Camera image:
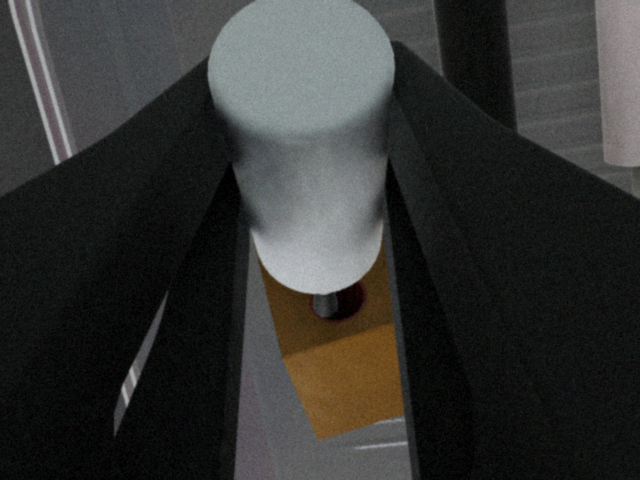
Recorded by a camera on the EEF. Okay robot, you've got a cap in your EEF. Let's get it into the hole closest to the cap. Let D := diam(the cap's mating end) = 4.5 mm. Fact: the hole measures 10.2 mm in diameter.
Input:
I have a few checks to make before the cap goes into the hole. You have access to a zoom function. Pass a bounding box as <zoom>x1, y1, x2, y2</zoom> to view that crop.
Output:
<zoom>220, 170, 480, 430</zoom>
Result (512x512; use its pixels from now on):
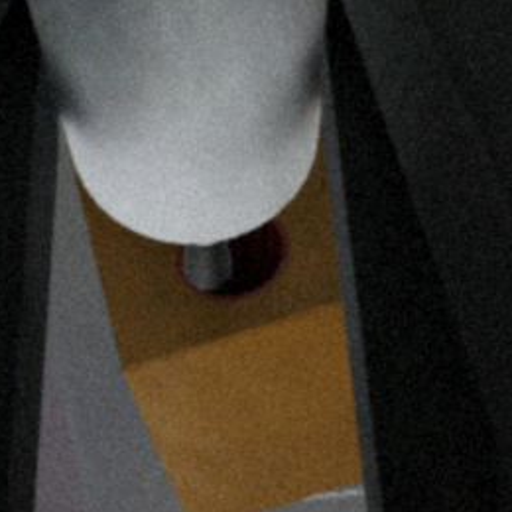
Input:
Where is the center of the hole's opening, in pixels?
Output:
(232, 252)
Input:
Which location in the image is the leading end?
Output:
(208, 267)
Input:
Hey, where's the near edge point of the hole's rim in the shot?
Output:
(245, 293)
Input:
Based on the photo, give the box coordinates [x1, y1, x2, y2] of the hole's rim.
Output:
[181, 209, 283, 296]
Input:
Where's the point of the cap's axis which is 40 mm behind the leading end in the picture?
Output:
(188, 72)
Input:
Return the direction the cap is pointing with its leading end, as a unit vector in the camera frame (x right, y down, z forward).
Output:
[0.04, 0.42, 0.91]
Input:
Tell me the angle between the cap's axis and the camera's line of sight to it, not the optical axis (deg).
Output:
20°
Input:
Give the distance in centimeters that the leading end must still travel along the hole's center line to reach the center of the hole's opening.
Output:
0.56 cm
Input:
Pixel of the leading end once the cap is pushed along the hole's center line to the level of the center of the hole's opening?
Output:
(218, 300)
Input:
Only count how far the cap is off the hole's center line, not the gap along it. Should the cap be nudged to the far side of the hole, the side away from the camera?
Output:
Yes
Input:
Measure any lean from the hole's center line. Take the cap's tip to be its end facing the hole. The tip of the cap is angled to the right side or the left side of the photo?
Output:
It is angled to the left side.
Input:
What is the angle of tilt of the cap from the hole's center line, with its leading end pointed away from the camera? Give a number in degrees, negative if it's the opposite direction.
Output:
16
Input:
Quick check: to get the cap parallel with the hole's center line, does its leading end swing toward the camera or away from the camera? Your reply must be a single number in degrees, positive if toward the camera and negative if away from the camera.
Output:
16
